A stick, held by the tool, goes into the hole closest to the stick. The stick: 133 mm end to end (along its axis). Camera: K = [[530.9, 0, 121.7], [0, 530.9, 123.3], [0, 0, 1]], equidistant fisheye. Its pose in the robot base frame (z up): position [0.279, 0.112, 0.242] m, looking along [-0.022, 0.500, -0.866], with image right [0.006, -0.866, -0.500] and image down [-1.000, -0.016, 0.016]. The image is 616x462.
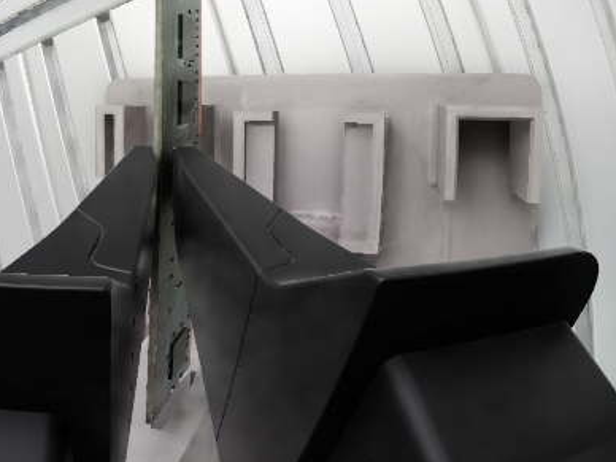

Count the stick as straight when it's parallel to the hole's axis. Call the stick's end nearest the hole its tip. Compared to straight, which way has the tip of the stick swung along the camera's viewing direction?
Away from the camera
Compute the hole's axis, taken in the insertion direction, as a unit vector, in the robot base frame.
[-1.00, 0.00, 0.00]
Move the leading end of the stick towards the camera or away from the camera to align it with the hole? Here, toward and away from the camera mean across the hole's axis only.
away
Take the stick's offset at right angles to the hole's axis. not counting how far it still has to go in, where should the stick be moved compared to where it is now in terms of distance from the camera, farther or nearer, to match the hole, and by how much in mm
farther, 1.6 mm
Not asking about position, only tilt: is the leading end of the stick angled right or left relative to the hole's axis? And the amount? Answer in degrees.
left, 1°
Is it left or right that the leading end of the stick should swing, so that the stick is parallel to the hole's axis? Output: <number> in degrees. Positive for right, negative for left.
1
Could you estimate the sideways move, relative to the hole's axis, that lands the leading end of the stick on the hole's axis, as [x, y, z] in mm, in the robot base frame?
[0.0, -0.8, -2.1]
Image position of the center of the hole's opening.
(176, 397)
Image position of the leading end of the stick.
(170, 392)
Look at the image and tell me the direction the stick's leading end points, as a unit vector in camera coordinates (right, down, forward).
[-0.01, 1.00, 0.05]
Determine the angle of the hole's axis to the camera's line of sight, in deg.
59°
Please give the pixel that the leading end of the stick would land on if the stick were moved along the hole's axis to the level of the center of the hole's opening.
(169, 400)
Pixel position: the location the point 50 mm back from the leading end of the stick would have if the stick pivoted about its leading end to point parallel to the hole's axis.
(176, 195)
